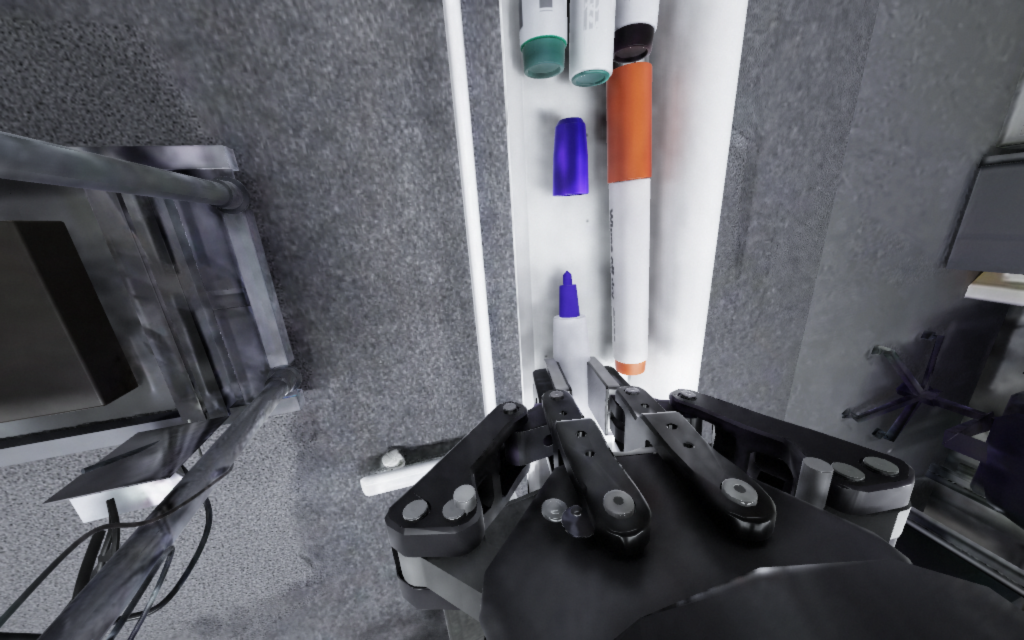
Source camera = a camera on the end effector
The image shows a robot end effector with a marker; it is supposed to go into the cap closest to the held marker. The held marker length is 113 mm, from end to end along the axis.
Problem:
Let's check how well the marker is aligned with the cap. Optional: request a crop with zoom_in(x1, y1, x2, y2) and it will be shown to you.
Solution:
zoom_in(480, 180, 680, 380)
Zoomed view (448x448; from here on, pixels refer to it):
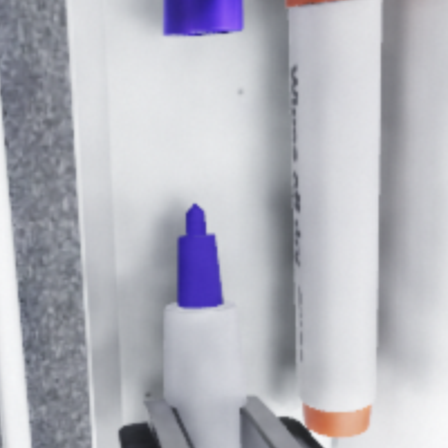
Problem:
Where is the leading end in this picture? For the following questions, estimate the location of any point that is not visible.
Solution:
[194, 202]
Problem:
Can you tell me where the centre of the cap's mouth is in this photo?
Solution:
[202, 34]
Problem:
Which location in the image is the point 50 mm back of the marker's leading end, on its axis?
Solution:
[207, 428]
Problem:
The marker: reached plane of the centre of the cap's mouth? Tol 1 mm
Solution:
no
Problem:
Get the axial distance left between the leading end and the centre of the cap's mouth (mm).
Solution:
33.2 mm
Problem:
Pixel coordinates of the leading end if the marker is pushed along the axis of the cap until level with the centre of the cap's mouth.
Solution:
[193, 35]
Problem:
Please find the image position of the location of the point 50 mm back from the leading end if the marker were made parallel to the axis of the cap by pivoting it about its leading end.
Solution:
[196, 415]
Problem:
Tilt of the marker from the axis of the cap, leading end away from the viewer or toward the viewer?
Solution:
away
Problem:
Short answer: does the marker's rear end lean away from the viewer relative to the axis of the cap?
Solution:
no
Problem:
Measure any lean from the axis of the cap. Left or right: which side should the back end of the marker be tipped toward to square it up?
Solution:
Left
